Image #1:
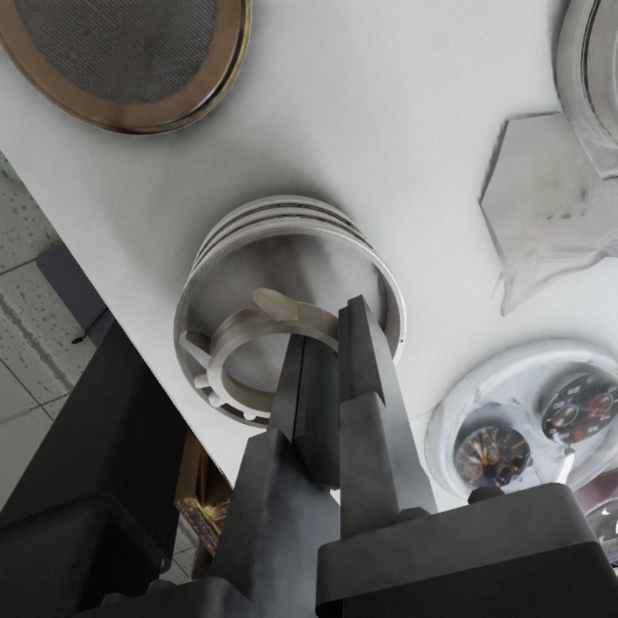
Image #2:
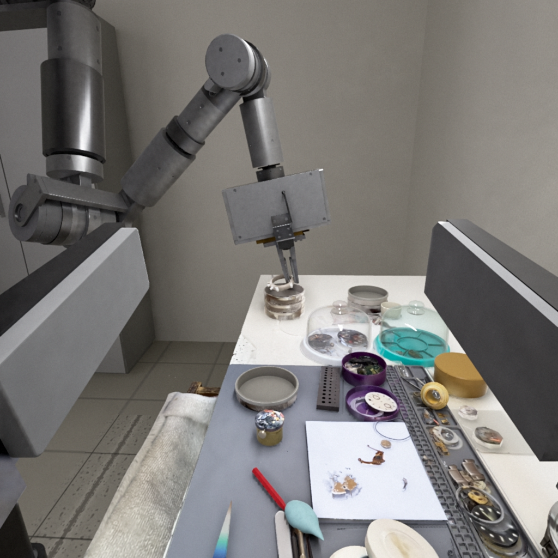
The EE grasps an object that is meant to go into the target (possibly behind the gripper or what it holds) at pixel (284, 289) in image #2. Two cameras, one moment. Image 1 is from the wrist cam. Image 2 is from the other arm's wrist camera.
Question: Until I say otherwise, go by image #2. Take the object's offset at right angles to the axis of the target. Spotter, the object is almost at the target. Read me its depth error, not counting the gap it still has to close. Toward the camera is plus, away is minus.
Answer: -2.3 mm

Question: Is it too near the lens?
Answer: No

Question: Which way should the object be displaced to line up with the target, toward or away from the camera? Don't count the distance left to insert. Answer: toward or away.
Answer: toward

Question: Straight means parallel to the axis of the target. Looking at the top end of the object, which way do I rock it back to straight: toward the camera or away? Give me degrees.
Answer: Away from the camera, 13°

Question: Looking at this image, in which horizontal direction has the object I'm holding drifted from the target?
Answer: To the left.

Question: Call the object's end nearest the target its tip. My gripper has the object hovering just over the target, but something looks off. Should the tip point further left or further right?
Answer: Further left.

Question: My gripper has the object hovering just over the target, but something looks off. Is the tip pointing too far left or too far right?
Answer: Too far right.

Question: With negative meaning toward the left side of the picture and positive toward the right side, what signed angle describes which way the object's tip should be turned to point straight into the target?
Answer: -9°
